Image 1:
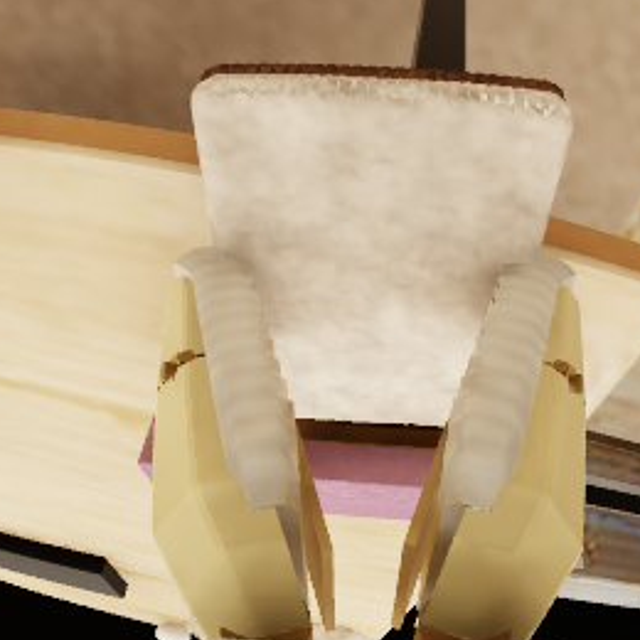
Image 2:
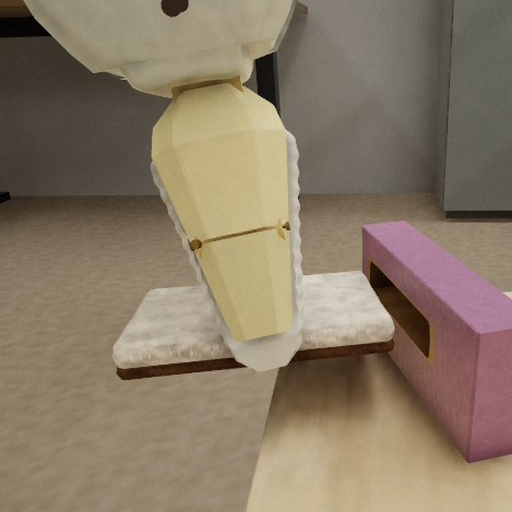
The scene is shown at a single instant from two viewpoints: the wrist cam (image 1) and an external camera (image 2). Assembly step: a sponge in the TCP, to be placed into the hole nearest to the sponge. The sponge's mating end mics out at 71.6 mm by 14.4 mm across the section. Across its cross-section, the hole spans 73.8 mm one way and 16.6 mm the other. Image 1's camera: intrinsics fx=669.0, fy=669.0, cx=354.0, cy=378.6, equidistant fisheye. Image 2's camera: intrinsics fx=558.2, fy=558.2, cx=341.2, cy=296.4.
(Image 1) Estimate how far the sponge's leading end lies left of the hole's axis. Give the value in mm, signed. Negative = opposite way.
0
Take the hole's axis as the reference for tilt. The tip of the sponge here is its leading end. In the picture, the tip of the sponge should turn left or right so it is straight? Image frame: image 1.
right
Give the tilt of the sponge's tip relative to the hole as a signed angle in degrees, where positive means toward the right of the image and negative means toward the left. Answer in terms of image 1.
-7°
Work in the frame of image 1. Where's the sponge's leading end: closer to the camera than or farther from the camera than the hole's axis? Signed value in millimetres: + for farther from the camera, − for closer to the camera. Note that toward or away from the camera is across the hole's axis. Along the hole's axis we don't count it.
0
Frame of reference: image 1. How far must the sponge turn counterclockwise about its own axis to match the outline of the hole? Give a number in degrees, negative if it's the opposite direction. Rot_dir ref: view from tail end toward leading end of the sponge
-6
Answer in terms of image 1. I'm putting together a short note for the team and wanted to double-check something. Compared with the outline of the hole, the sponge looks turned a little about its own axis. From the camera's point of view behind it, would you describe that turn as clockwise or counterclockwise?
Counterclockwise
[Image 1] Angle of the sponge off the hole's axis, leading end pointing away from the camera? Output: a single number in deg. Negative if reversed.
1
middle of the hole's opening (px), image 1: (369, 421)
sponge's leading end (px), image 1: (367, 406)
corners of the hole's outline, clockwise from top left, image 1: (261, 392), (491, 404), (489, 451), (249, 435)
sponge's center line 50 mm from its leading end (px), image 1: (372, 287)
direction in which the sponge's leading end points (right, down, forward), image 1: [-0.01, 0.60, 0.80]
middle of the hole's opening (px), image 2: (396, 303)
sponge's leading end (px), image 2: (379, 305)
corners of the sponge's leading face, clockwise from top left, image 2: (364, 270), (397, 318), (397, 350), (365, 295)
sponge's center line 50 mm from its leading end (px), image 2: (265, 317)
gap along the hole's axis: 8 mm
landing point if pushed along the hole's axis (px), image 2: (396, 303)
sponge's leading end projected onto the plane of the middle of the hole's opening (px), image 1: (369, 421)
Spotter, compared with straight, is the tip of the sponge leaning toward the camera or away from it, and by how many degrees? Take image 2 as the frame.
Toward the camera, 7°
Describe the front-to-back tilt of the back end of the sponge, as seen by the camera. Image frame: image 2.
Leaning away from the camera
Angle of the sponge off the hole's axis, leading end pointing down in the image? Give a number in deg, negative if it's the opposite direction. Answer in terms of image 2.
2
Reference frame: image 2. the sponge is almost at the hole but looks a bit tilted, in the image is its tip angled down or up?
its tip is angled down.
